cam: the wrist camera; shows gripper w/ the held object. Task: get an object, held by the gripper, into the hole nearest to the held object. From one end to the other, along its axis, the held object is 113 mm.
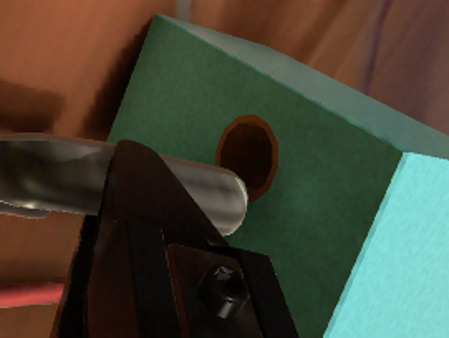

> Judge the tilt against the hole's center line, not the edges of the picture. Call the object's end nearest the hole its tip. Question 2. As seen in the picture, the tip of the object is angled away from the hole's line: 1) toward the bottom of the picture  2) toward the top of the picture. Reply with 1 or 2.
1

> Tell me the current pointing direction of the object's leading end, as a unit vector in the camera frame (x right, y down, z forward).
[0.88, 0.28, 0.38]

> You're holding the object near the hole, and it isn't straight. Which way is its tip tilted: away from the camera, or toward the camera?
toward

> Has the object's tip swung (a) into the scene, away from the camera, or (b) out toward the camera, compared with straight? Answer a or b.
b

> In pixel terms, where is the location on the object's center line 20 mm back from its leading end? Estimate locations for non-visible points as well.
(141, 186)

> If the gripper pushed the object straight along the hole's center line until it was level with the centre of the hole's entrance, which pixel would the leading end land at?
(265, 207)

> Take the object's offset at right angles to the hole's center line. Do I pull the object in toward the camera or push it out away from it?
Push it out away from the camera, 6 mm.

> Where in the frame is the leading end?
(235, 205)

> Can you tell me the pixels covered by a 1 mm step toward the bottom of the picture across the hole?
4.9

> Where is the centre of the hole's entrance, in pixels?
(245, 157)

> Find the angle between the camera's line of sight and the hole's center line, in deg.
44

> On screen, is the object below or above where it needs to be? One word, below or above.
below

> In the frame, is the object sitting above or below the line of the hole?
Below

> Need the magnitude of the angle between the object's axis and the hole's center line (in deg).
13
